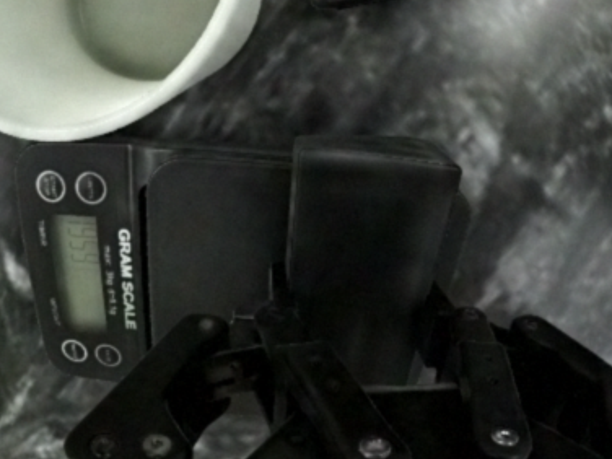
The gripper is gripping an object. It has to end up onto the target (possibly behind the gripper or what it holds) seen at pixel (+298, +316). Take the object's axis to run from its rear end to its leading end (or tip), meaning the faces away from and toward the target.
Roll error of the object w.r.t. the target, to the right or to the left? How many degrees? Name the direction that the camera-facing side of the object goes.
2.2 degrees left
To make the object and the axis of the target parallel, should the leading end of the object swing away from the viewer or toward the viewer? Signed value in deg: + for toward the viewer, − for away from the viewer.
-0.6
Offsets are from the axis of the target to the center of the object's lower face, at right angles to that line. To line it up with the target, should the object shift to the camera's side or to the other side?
the other side
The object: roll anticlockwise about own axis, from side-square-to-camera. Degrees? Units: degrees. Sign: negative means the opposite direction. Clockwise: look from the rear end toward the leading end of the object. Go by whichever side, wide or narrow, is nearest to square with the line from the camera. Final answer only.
-20.8
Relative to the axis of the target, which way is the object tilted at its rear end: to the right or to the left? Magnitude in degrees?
1.0 degrees right
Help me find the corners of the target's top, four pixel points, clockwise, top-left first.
(144, 155), (480, 190), (402, 425), (156, 407)
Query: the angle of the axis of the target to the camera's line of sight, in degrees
34.5
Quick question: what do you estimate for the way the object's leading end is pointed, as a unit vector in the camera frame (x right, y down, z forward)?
[0.02, -0.49, 0.87]
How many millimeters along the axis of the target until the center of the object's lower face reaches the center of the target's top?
7.8 mm
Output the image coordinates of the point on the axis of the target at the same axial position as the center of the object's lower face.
(299, 327)
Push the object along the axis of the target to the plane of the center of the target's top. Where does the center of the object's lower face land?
(341, 281)
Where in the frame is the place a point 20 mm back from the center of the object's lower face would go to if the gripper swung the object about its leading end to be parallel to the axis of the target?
(351, 320)
